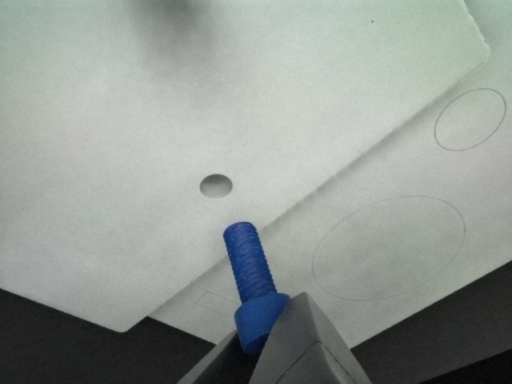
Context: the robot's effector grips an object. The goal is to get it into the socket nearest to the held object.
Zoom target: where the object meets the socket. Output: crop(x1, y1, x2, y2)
crop(40, 104, 320, 384)
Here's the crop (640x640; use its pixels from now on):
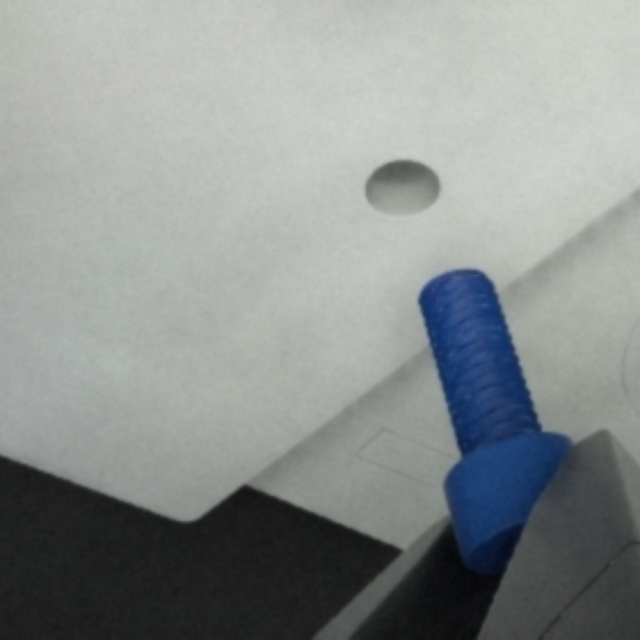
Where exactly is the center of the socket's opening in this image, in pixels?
[402, 190]
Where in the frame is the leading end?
[455, 291]
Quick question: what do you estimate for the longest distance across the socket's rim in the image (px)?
73 px
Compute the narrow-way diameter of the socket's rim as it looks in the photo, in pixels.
56 px
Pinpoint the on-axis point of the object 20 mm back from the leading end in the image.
[509, 461]
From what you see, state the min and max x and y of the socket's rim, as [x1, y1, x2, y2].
[366, 161, 439, 217]
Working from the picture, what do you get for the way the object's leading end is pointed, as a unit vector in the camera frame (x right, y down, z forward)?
[-0.28, -0.74, 0.61]
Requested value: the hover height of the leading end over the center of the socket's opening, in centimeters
2.01 cm
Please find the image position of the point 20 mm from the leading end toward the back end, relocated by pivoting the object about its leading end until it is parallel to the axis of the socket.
[477, 449]
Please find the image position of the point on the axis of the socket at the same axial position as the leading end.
[414, 310]
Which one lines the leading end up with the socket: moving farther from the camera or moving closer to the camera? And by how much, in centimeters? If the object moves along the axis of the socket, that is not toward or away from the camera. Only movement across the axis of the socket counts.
Farther, 0.22 cm
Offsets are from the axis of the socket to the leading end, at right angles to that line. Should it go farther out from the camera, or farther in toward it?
Farther out from the camera, 2.2 mm.
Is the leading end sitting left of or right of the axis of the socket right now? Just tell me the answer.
Right
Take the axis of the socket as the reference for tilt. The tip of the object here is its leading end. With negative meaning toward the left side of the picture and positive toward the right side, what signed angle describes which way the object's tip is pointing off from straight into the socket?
-8°
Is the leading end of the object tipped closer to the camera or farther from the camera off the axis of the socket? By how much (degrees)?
Closer, 10°
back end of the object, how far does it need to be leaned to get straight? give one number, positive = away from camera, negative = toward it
-10°
